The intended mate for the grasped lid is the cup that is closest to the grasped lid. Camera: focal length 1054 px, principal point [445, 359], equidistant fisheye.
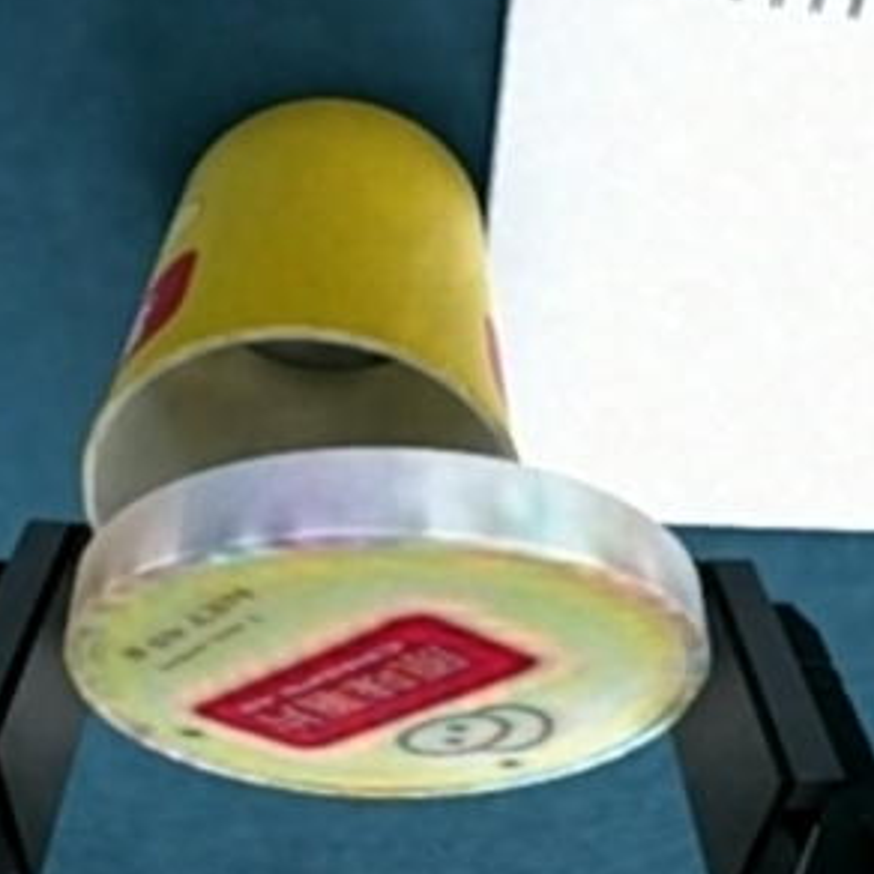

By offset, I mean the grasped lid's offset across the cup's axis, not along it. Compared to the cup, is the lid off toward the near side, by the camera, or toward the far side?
Toward the near side, 16.9 mm.

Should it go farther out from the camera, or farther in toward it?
Farther out from the camera, 16.9 mm.

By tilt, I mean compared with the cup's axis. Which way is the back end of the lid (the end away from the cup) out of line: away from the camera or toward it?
Away from the camera

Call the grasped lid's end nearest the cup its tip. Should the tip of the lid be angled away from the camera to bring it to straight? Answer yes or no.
yes

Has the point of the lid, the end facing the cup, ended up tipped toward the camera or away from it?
Toward the camera

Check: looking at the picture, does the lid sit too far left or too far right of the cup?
Too far right
